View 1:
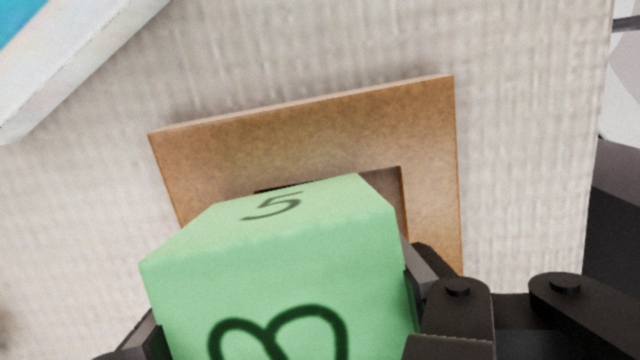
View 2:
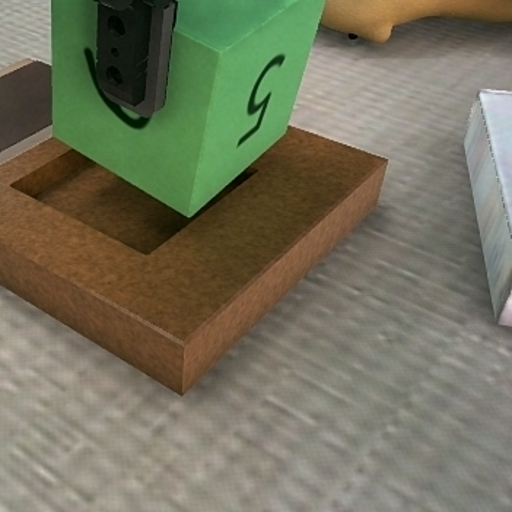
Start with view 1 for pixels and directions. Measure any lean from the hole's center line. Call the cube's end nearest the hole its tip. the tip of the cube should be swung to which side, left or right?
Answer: right
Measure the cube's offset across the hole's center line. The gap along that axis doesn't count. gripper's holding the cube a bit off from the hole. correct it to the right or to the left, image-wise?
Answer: to the right
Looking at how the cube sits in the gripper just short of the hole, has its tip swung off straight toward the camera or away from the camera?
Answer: Its tip has swung 10° away from the camera.
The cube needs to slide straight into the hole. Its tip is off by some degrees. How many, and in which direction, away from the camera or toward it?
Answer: 10 degrees, away from the camera.
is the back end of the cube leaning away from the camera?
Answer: no
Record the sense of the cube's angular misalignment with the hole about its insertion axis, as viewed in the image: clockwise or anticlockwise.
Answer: anticlockwise
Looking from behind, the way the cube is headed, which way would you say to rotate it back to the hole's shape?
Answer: Clockwise.
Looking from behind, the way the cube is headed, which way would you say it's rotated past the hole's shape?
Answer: Counterclockwise.
